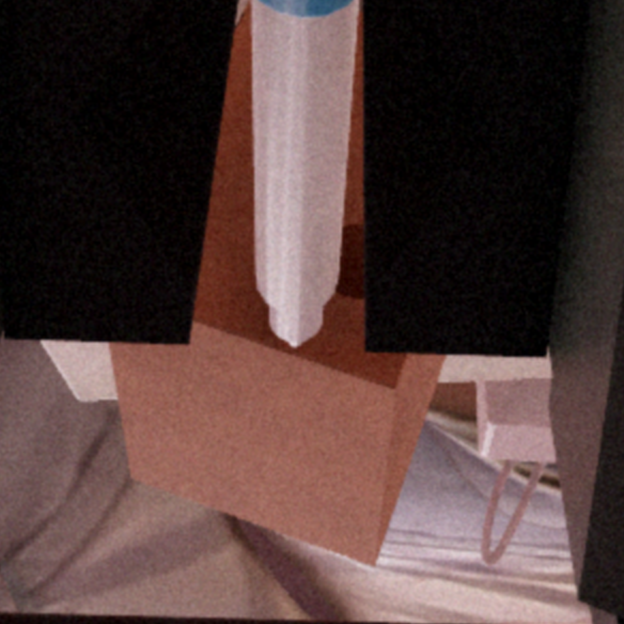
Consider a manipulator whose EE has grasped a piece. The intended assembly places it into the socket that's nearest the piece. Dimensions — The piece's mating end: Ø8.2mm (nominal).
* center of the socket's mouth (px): (360, 260)
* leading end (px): (295, 342)
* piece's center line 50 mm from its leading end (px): (302, 90)
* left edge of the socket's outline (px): (317, 259)
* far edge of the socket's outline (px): (361, 223)
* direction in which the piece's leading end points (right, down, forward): [-0.06, 0.63, 0.77]
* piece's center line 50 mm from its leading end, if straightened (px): (299, 60)
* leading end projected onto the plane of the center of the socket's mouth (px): (294, 368)

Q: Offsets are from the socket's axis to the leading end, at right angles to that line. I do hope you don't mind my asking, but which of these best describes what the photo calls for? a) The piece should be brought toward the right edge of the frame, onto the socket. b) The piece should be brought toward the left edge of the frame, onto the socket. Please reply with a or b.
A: a

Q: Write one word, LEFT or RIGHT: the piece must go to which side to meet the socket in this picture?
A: RIGHT

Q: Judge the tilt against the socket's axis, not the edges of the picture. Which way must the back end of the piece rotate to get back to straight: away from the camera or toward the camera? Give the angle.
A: Away from the camera, 3°

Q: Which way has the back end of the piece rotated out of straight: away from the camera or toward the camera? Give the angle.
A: Toward the camera, 3°

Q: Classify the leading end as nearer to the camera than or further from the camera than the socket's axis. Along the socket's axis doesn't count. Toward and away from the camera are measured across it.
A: nearer

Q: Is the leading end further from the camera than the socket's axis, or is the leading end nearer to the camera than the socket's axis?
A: nearer
